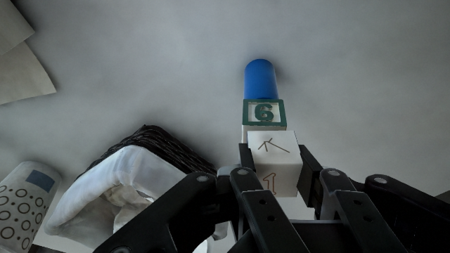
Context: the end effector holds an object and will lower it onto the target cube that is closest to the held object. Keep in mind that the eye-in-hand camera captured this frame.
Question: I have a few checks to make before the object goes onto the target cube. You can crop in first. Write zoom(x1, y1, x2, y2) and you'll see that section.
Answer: zoom(220, 110, 320, 210)
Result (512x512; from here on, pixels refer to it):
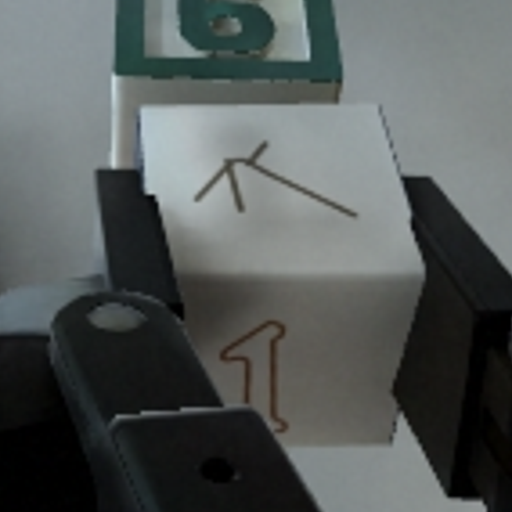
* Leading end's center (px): (247, 190)
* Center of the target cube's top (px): (220, 161)
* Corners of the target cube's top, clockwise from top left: (112, 76), (346, 81), (317, 239), (109, 232)
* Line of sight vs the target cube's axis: 45.8°
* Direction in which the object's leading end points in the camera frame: [0.00, -0.61, 0.80]
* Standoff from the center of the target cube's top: 5.6 mm
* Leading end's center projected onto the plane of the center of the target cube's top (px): (244, 159)
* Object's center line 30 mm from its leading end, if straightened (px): (261, 380)
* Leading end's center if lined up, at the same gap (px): (221, 192)
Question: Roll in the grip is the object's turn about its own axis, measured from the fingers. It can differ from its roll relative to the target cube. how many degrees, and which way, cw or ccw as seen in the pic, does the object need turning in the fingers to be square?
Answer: 2.1° cw
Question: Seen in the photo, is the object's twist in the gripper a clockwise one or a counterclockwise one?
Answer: It's a counterclockwise twist.
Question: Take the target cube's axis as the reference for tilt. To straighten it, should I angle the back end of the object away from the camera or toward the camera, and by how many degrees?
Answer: Away from the camera, 4.5 degrees
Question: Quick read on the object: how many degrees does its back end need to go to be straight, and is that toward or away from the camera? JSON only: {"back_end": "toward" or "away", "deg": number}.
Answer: {"back_end": "away", "deg": 4.5}
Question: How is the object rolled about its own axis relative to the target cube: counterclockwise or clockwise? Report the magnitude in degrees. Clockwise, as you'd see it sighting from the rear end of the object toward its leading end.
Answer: Clockwise, 0.6°
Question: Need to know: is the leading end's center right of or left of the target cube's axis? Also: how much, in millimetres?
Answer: Right, 3.3 mm
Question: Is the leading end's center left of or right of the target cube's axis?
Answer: Right
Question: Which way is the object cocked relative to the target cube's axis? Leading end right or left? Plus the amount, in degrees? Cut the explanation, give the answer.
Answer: Left, 4.8°
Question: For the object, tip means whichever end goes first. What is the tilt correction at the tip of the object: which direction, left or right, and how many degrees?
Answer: Right, 4.8°
